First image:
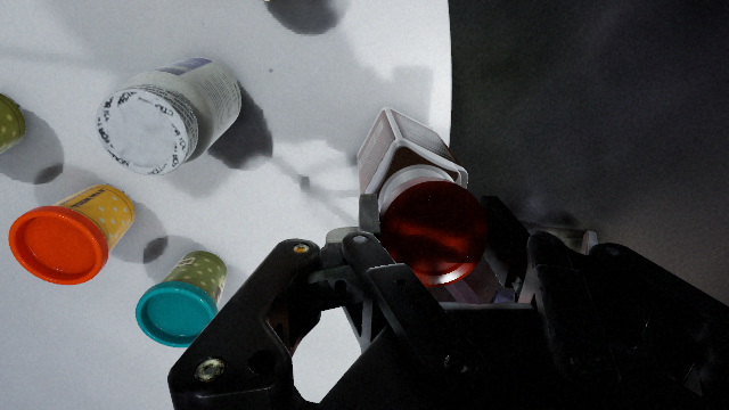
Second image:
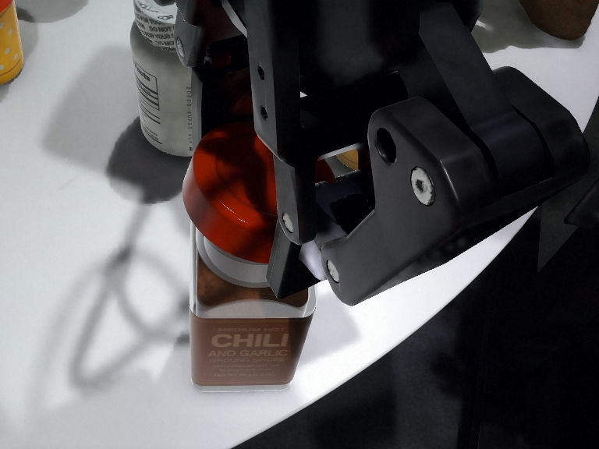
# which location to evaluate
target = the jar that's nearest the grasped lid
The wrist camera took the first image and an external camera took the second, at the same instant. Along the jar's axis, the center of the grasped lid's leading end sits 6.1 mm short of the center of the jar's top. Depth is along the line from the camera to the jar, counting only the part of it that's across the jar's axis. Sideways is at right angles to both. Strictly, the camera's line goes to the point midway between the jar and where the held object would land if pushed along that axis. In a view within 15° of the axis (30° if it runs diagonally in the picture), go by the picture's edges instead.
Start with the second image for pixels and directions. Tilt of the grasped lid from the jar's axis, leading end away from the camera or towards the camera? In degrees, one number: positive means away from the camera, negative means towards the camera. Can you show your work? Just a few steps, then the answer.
Leading end at (255, 203)
10 mm back along its center line: (265, 181)
If it were straight, that would be at (257, 184)
The difference has a component of 4.2 px away from the camera
At about 2.81 px/mm, that's 4.2 / 2.81 = 1.5 mm
Its tail end leans asin(1.5 / 10) = 9° that way, so its leading end points towards the camera
Final answer: -9
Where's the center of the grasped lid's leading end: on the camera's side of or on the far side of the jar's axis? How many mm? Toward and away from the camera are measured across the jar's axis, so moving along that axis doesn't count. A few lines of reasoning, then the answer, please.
The second image: leading end at (255, 203), jar at (258, 210)
The first image: leading end at (427, 227), jar at (423, 217)
Let g be the gap along the axis, d the offset away from the second image's camera, and s the offset to the right in the second image
s ≈ -1.2 mm
In the second image it looks 1.9 mm out along the axis: 0.56 g + 0.83 d = 1.9
In the first image it looks 4.9 mm out along the axis: 0.49 g - 0.73 d - 0.48 s = 4.9
Solving: g = 6.1 mm, d = -1.8 mm
Final answer: Camera's side, 1.8 mm
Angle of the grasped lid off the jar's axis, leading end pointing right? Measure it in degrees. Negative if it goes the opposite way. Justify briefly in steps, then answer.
Leading end at (255, 203)
10 mm back along its center line: (265, 181)
If it were straight, that would be at (257, 184)
The difference has a component of 7.7 px right
At about 3.48 px/mm, that's 7.7 / 3.48 = 2.2 mm
Its tail end leans asin(2.2 / 10) = 13° that way, so its leading end points left
Final answer: -13
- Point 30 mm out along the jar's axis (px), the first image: (437, 254)
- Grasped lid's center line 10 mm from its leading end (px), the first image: (432, 233)
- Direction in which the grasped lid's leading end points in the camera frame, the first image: [-0.04, -0.18, 0.98]
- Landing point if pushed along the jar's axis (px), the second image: (253, 215)
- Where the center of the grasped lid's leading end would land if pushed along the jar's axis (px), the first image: (425, 221)
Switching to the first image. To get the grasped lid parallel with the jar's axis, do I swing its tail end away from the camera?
Yes
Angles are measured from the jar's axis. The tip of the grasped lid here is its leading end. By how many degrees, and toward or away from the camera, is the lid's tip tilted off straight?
14 degrees, away from the camera.
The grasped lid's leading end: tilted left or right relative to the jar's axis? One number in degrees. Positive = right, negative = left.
-6
